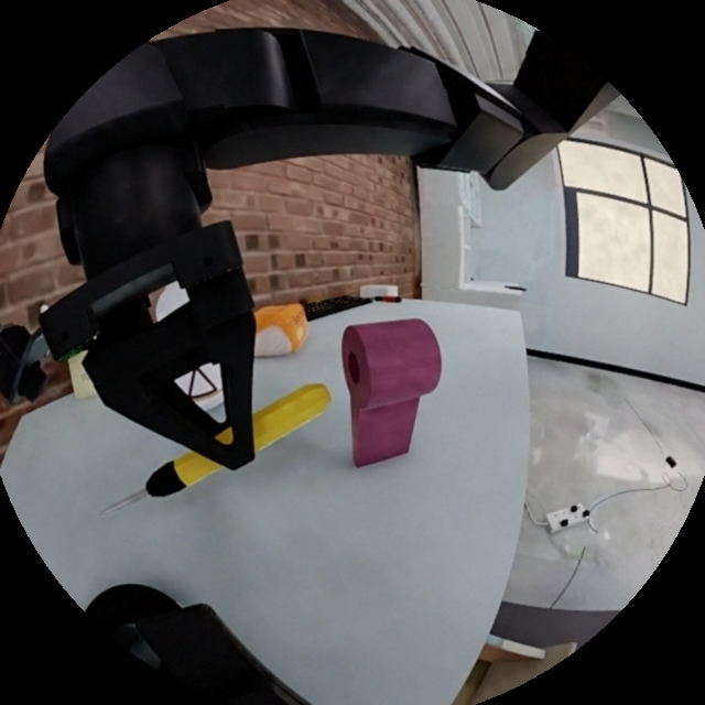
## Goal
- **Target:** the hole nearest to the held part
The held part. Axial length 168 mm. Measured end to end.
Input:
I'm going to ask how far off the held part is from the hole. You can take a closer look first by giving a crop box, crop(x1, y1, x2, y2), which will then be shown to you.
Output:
crop(250, 290, 420, 460)
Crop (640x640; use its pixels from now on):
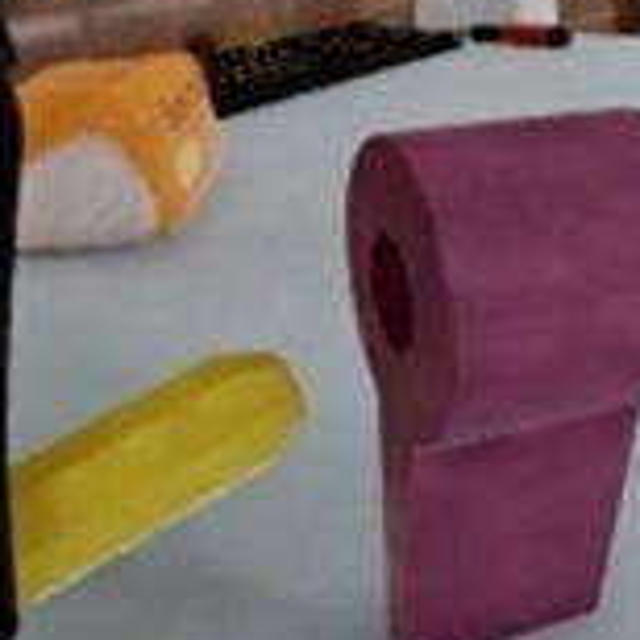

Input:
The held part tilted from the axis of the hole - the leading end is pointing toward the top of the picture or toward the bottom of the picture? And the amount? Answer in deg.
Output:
up, 18.9 deg

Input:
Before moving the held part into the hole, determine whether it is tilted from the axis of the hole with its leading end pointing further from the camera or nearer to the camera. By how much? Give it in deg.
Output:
further, 8.4 deg
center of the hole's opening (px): (390, 293)
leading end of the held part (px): (287, 383)
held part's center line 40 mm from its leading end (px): (61, 513)
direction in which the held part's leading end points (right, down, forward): [0.79, -0.43, 0.44]
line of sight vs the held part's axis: 73.4 deg

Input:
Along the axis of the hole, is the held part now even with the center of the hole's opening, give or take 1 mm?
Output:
no
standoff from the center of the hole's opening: 17.7 mm
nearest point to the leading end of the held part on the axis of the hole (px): (279, 312)
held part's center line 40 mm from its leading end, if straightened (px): (30, 427)
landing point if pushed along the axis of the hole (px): (394, 363)
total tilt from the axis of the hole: 20.7 deg
